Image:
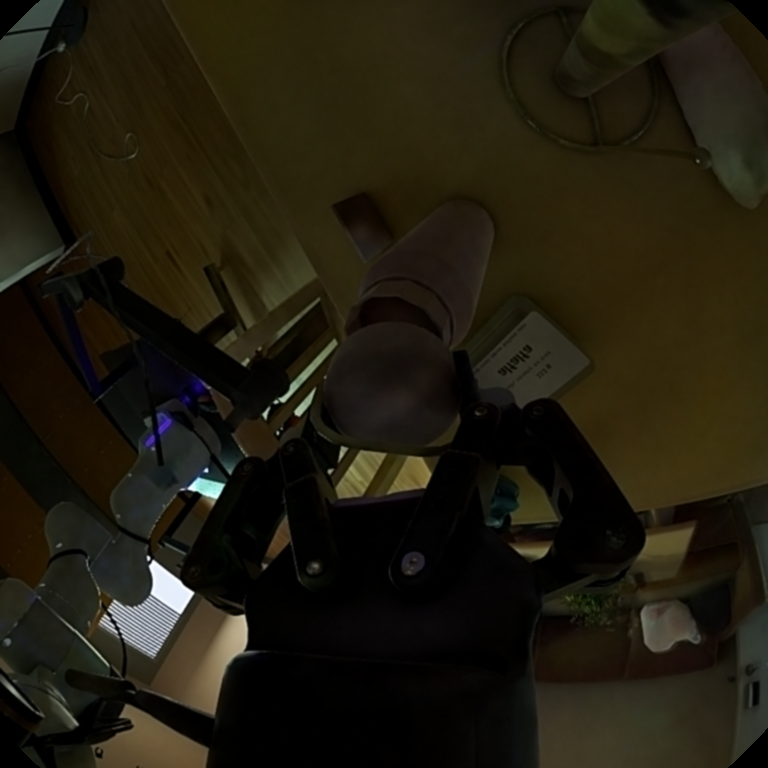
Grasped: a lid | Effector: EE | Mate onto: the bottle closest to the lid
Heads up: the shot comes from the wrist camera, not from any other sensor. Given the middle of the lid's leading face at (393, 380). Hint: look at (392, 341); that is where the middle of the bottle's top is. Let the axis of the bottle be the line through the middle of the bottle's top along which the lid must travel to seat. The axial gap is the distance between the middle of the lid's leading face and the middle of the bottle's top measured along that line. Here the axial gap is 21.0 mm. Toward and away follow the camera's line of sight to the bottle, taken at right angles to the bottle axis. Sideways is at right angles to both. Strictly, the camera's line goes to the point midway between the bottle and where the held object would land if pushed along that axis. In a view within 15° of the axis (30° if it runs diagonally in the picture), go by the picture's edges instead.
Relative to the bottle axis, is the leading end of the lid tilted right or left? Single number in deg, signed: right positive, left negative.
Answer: -13
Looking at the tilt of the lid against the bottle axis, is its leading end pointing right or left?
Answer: left
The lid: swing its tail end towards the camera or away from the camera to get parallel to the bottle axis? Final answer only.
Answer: away
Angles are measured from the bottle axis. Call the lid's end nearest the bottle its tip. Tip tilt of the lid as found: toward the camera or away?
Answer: As found, the tip is tilted 10° away from the camera.
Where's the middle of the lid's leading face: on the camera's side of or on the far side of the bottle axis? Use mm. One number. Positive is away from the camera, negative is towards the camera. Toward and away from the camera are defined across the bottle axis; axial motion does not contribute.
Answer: +3
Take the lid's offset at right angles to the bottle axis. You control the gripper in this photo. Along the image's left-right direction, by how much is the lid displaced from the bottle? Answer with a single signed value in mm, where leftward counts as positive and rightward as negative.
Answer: -9 mm
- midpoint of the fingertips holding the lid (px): (395, 375)
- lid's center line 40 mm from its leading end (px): (389, 440)
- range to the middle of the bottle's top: 17.7 cm
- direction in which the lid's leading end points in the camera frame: [0.06, -0.57, 0.82]
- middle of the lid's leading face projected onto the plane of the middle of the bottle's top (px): (406, 355)
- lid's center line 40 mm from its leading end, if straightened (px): (361, 442)
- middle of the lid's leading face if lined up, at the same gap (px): (378, 365)
